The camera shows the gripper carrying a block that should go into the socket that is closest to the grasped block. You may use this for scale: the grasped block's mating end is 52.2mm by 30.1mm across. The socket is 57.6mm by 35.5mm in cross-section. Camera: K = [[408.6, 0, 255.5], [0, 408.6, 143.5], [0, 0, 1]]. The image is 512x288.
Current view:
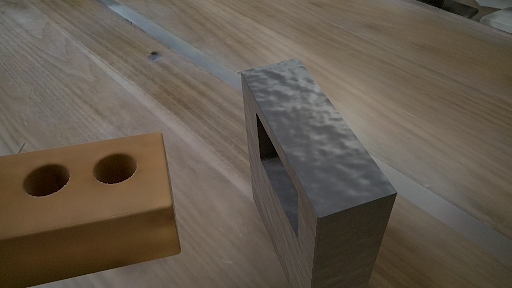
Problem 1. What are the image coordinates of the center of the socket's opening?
(276, 173)
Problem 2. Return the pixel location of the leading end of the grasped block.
(171, 189)
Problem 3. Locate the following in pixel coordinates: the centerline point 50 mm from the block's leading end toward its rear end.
(56, 210)
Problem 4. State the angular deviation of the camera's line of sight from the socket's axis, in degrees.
78°
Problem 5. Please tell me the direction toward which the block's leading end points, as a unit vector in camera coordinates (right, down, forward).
[0.97, -0.16, 0.20]
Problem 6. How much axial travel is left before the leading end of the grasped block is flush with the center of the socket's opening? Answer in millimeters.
51 mm
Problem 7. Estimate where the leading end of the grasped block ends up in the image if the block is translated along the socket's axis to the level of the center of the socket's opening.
(274, 159)
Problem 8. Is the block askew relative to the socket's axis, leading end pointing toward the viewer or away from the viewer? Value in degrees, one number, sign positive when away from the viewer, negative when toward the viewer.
1
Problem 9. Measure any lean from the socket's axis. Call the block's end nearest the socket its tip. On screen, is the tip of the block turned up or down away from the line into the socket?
down
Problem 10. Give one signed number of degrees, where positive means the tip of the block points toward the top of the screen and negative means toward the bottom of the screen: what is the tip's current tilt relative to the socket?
-6
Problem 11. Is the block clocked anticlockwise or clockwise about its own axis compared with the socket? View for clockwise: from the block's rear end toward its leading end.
Anticlockwise
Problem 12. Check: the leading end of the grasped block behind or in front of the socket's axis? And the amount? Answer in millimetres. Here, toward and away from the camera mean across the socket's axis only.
Unclear from this view: somewhere between 12 mm in front and 2 mm in front. A closer look or another angle would help.
